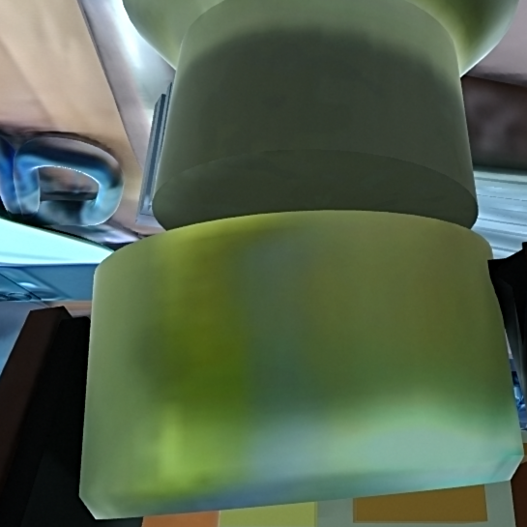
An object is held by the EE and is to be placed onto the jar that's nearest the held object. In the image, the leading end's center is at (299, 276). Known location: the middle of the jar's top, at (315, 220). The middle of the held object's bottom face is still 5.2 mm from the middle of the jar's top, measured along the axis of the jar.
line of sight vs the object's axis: 76°
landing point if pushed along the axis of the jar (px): (300, 234)
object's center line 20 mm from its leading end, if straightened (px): (293, 466)
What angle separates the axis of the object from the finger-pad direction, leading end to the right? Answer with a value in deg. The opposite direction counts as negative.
0
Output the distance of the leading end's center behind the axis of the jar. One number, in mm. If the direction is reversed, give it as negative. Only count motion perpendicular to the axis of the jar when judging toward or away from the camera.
5.0
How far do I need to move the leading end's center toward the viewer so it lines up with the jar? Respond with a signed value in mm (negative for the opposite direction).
5.0
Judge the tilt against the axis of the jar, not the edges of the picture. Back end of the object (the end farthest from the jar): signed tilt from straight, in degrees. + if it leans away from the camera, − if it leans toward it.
3°
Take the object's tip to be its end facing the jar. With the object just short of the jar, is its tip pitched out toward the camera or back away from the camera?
Out toward the camera
